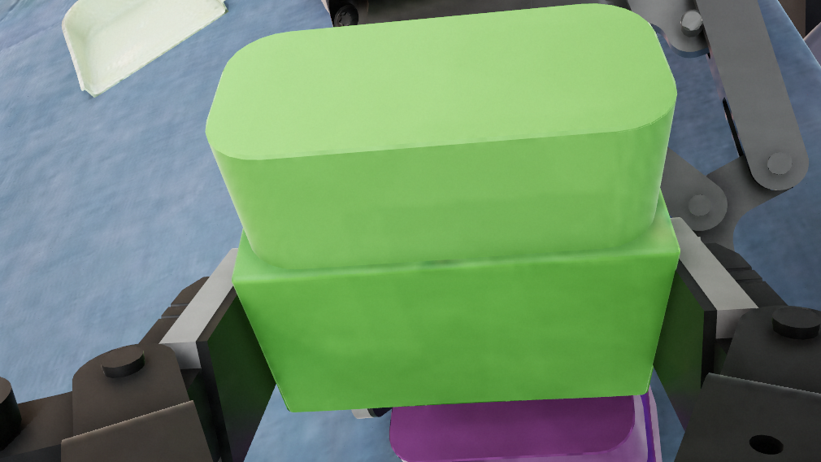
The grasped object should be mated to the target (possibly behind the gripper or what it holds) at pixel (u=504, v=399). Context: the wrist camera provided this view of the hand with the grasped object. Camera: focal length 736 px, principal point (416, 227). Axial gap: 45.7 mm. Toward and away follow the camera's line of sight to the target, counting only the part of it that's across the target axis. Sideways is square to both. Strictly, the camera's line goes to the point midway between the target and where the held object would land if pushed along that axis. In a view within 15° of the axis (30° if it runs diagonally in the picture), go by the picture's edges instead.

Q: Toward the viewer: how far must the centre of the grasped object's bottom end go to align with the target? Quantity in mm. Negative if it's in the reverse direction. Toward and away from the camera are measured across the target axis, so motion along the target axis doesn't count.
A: 5.3

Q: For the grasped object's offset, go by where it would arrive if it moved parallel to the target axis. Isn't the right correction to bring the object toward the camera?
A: Yes
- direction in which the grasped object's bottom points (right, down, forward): [0.11, 0.68, 0.72]

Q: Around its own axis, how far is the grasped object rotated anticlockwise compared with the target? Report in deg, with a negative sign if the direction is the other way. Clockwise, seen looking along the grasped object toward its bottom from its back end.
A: 6.4

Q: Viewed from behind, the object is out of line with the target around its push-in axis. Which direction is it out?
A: Counterclockwise

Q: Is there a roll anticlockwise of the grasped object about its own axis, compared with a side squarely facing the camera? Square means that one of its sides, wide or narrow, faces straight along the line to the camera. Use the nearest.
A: no
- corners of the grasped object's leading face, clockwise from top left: (321, 174), (590, 153), (647, 395), (288, 413)
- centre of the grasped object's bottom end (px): (458, 267)
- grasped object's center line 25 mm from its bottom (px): (449, 178)

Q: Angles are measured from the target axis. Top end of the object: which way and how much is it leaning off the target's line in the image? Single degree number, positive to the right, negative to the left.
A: 14.9°
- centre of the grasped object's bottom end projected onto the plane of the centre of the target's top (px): (516, 370)
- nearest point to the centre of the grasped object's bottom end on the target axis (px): (442, 300)
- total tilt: 15.2°
